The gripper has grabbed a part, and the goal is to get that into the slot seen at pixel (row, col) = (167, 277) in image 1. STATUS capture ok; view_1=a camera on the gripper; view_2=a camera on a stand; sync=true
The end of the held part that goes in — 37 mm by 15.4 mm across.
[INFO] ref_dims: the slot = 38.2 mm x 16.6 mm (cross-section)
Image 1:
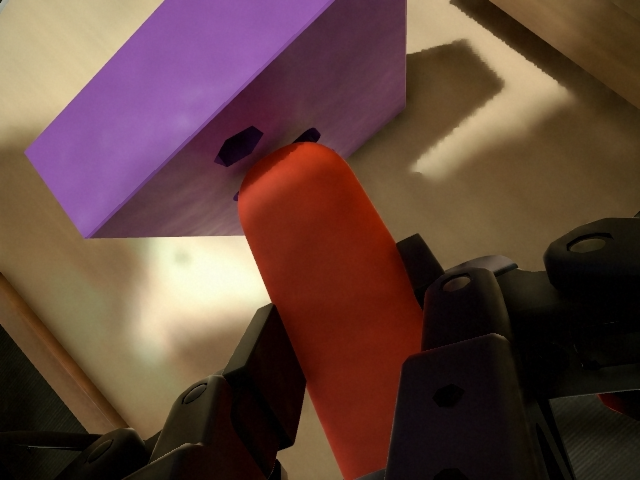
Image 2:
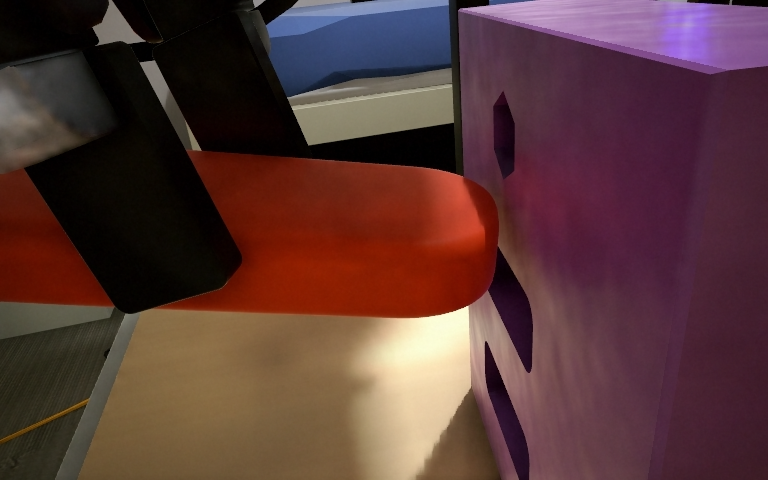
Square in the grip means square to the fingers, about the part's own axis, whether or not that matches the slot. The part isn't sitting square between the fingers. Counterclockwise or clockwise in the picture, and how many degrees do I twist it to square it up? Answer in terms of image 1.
Counterclockwise, 3°
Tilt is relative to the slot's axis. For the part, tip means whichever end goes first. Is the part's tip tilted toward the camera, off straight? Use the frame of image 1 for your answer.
No.
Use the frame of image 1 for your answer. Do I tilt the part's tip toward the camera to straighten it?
Yes.
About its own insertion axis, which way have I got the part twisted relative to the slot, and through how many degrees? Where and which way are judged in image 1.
Clockwise, through 4 degrees.
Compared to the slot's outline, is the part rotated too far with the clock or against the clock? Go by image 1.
with
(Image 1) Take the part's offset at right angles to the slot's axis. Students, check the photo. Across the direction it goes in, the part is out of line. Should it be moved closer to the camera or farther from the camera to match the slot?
Farther
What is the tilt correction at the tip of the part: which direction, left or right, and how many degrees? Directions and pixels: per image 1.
Left, 11°
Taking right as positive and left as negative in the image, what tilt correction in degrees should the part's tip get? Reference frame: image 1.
-11°
